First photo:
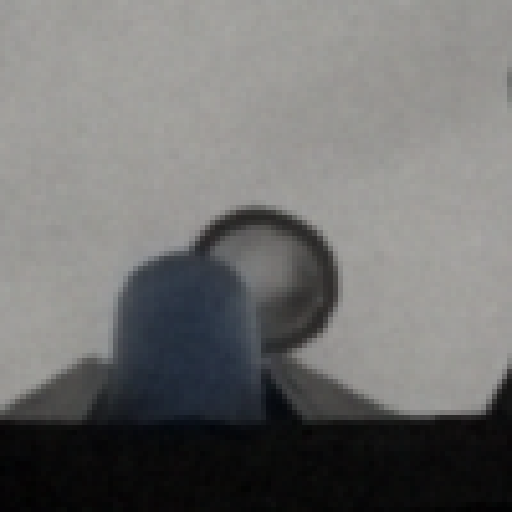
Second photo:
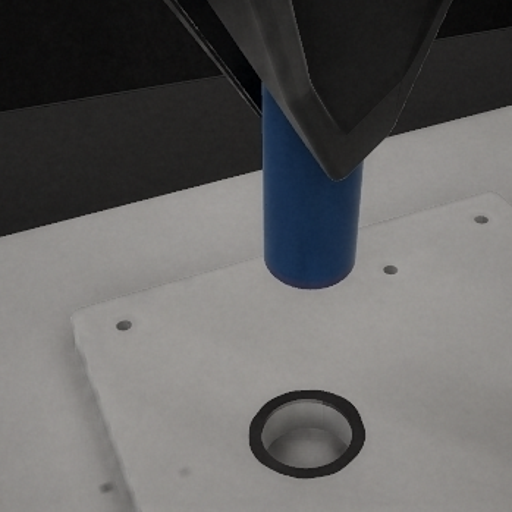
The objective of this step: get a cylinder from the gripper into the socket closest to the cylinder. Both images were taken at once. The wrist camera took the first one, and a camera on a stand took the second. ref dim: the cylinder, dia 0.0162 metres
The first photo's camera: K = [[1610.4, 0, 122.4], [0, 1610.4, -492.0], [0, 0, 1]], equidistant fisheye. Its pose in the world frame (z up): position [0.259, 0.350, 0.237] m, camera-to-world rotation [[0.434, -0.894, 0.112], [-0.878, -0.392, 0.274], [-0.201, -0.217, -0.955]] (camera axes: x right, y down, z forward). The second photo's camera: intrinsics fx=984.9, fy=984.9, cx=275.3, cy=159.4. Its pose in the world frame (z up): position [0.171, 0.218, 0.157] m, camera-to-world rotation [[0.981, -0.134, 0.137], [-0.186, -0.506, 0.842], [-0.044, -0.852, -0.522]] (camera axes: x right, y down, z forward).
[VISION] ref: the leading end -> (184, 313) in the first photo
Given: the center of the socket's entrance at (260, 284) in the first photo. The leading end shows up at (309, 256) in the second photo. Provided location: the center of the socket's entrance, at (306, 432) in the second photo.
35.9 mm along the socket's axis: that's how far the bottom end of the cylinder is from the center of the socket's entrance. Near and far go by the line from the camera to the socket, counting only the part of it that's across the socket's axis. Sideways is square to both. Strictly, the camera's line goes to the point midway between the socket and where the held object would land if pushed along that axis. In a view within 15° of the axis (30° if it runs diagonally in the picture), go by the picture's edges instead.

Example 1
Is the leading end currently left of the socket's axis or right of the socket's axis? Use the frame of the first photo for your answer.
Left
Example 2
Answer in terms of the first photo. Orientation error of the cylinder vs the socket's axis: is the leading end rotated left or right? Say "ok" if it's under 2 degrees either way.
Left
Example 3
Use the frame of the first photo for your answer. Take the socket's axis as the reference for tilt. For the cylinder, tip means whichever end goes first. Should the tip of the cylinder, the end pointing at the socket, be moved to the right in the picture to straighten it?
Yes
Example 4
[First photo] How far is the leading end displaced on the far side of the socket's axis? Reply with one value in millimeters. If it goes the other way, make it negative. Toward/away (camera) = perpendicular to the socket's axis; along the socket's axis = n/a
-2.9
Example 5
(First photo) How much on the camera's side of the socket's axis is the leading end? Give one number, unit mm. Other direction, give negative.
2.9
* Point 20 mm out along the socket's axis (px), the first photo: (241, 323)
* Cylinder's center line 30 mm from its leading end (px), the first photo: (186, 412)
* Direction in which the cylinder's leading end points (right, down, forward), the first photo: [0.03, 0.15, 0.99]
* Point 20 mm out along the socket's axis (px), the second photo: (303, 352)
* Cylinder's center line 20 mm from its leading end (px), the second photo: (312, 172)
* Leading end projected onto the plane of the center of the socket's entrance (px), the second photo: (314, 404)
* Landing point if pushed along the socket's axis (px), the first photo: (227, 245)
